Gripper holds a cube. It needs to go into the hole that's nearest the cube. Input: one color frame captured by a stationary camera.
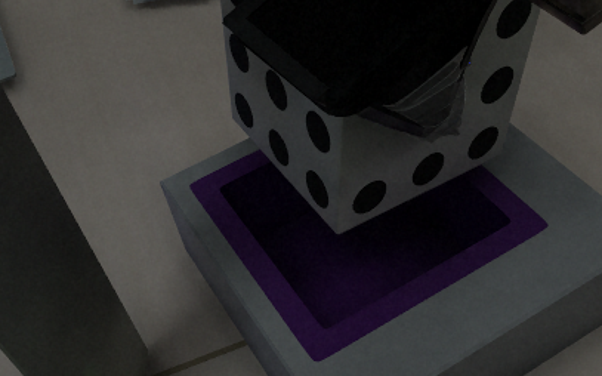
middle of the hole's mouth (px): (358, 204)
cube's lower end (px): (362, 137)
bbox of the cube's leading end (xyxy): [230, 58, 501, 237]
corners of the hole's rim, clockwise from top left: (217, 188), (384, 104), (513, 221), (324, 331)
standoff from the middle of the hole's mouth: 8.0 mm
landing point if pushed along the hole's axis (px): (363, 156)
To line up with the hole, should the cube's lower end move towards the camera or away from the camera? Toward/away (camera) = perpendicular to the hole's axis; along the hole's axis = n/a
towards
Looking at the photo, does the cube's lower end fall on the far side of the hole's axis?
yes
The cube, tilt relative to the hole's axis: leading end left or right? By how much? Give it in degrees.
6.0° left
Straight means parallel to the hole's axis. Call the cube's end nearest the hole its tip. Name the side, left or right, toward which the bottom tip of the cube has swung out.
left
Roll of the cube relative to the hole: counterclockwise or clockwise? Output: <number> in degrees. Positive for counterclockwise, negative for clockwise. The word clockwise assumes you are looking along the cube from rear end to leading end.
1.8
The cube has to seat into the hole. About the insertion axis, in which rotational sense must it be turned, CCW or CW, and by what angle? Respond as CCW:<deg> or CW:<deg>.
CW:1.8
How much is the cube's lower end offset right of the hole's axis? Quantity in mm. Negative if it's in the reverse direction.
2.6
